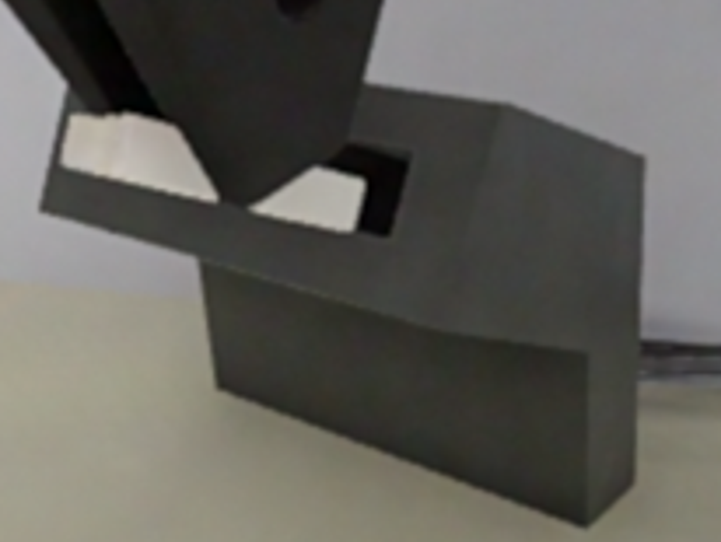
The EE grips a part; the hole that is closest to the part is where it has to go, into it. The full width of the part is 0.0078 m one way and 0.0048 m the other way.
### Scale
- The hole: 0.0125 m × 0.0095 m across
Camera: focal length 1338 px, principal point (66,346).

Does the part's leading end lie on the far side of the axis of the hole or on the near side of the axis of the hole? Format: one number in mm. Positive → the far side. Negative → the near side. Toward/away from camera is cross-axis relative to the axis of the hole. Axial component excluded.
-9
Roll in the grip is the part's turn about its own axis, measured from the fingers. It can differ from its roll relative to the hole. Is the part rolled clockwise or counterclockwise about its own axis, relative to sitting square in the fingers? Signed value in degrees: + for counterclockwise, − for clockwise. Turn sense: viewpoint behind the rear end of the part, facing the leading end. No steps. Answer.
+1
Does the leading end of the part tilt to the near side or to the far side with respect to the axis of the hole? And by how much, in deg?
0°
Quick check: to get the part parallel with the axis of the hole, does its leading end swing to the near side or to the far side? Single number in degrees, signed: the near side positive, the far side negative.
0
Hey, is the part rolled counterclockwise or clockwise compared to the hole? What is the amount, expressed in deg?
Counterclockwise, 1°
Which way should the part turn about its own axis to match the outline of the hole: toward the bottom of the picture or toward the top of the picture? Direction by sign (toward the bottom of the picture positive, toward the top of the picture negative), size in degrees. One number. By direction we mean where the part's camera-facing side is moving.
+1
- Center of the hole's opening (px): (353,185)
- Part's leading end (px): (326,200)
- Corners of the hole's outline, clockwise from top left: (318,133), (414,150), (390,240), (297,217)
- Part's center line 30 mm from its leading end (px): (104,142)
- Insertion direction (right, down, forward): [0.72, 0.07, 0.69]
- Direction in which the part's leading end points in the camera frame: [0.72, 0.08, 0.69]
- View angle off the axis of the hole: 36°
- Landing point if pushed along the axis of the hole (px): (419,223)
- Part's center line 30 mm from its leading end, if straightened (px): (103,146)
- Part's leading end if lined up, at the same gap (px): (258,160)
